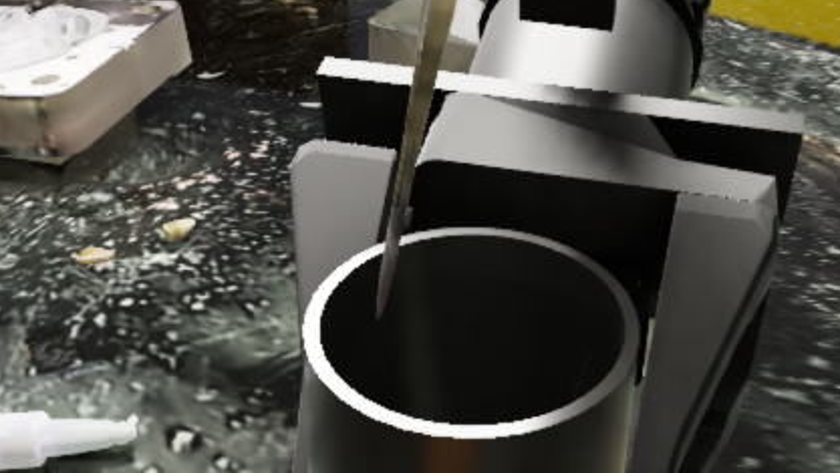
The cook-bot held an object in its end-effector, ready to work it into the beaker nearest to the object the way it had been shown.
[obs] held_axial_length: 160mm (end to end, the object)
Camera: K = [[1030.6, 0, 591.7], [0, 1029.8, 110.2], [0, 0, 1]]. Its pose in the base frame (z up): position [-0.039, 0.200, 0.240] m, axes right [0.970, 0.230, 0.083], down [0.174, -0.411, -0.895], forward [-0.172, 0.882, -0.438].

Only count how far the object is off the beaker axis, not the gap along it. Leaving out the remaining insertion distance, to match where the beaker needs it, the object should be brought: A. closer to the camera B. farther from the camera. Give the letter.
B
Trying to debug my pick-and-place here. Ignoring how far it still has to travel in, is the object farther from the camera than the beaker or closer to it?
Closer
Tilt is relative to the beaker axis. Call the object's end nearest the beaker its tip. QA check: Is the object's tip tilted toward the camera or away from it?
The tip is tilted 17.2° toward the camera.
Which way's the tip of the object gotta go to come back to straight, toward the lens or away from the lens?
Away
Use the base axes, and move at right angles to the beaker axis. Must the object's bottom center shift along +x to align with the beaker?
Yes
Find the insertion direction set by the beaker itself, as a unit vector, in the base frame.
[0.00, 0.00, -1.00]
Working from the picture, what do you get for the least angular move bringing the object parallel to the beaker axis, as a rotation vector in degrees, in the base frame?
[19, -3, 0]
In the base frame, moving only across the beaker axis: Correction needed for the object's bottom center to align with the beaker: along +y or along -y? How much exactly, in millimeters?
+y, 5.6 mm
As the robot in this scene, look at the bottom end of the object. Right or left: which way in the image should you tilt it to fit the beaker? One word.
right
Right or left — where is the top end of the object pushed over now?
It is pushed over to the right.
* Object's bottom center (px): (377, 320)
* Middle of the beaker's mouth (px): (475, 317)
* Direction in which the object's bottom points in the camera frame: [-0.20, 0.97, 0.13]
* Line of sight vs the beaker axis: 52.3°
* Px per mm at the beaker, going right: 7.2
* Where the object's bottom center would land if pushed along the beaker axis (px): (377, 323)
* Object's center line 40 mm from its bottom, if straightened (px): (374, 49)
